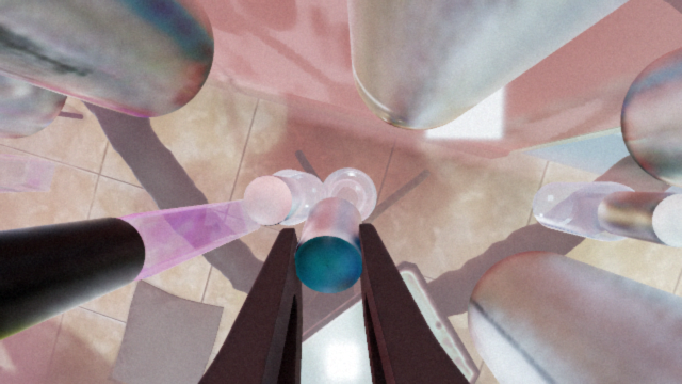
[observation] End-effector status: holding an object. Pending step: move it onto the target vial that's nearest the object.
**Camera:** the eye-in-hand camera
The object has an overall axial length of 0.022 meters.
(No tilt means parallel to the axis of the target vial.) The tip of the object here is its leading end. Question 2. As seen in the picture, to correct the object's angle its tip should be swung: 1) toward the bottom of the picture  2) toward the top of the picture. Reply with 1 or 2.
1
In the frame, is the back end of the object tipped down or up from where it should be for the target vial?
down
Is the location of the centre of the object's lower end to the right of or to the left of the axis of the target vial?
Left
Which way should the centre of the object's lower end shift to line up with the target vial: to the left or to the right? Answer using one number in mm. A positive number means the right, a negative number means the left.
2.8
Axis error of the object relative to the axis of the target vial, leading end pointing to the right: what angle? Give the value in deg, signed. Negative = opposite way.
0
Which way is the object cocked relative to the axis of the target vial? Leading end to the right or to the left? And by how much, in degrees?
0°
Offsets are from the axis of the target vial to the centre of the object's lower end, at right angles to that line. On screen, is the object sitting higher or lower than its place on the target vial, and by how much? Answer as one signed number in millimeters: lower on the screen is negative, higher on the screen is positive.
-6.4 mm
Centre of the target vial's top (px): (346, 198)
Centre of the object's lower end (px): (334, 222)
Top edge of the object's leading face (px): (333, 197)
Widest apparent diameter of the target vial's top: 35 px
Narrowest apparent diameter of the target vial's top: 34 px
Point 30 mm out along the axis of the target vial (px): (340, 204)
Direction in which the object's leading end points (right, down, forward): [0.05, -0.37, 0.93]
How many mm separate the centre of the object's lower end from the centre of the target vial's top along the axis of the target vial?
Unclear from nearly end-on: roughly 7 to 19 mm. A side view would help.
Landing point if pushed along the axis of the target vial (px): (338, 216)
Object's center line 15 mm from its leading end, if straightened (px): (329, 230)
